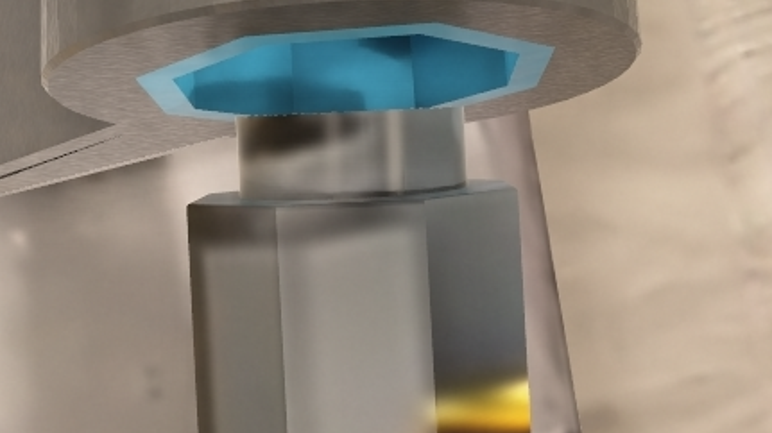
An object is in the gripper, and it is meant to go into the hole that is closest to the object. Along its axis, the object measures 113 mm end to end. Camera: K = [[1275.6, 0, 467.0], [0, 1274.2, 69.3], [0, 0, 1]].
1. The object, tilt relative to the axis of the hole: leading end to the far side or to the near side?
Near side
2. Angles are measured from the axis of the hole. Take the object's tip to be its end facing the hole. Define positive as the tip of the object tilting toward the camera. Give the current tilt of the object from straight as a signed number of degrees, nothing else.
13
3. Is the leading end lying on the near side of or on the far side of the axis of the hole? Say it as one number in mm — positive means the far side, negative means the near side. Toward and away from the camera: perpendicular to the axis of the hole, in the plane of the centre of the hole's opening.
0.1
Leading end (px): (349, 109)
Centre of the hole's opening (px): (349, 82)
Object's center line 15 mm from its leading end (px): (358, 267)
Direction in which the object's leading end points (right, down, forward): [-0.05, -1.00, 0.01]
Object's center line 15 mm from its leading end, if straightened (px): (359, 268)
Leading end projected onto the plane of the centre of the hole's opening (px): (348, 82)
